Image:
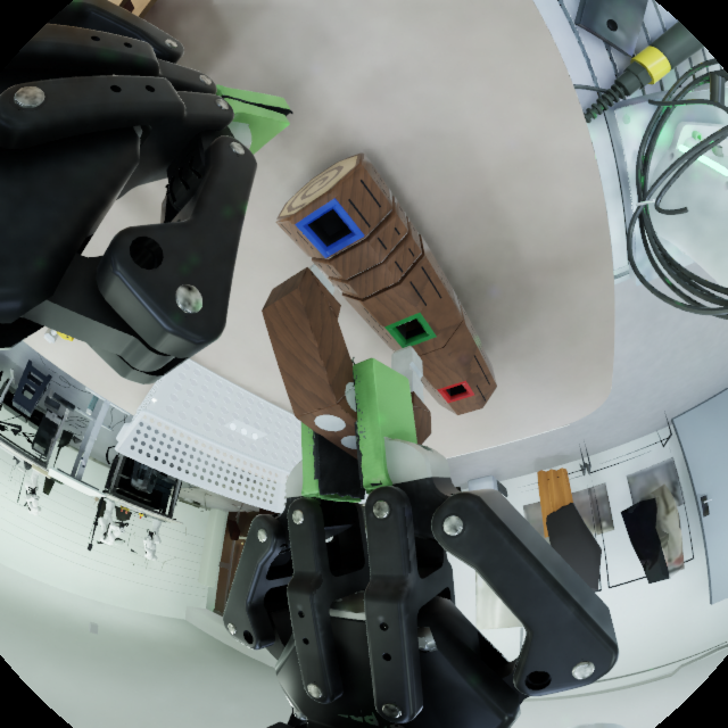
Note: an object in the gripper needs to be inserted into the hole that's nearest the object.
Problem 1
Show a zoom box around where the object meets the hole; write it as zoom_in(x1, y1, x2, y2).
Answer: zoom_in(330, 300, 450, 420)
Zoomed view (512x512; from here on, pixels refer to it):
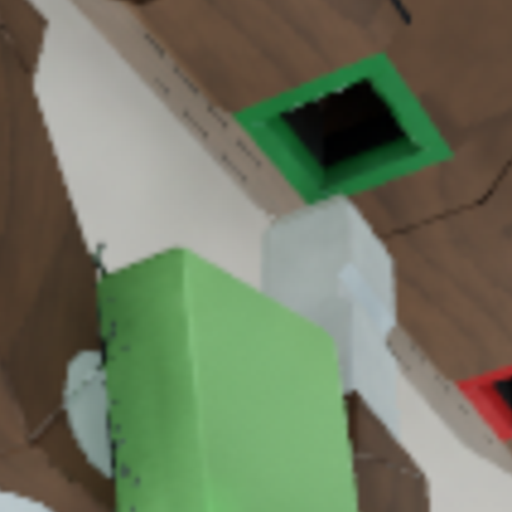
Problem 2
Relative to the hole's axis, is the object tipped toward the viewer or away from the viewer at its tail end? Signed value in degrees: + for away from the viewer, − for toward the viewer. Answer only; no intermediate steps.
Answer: -5
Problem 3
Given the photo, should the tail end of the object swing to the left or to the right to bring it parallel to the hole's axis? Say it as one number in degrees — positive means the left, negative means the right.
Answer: -2
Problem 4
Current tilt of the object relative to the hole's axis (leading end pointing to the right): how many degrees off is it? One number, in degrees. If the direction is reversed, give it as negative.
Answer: +2
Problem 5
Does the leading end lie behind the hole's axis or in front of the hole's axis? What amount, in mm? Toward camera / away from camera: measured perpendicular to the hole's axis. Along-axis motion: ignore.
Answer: Behind, 5 mm
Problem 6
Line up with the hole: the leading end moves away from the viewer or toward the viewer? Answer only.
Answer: Toward
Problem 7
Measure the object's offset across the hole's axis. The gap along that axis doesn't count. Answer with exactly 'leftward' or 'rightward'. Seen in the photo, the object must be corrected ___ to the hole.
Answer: rightward
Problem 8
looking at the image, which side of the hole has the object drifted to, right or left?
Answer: left
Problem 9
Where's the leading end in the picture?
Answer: (327, 226)
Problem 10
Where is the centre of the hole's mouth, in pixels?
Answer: (345, 135)
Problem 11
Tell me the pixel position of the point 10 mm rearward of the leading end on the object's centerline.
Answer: (327, 287)
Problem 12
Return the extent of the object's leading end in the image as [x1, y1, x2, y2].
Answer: [272, 186, 381, 264]
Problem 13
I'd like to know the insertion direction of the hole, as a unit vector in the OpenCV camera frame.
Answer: [0.04, -0.79, 0.61]
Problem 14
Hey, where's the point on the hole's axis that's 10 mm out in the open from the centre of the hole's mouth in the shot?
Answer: (349, 195)
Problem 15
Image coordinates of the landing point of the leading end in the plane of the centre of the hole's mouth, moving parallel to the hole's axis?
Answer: (323, 163)
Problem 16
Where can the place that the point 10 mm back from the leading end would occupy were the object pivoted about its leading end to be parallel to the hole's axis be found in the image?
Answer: (330, 291)
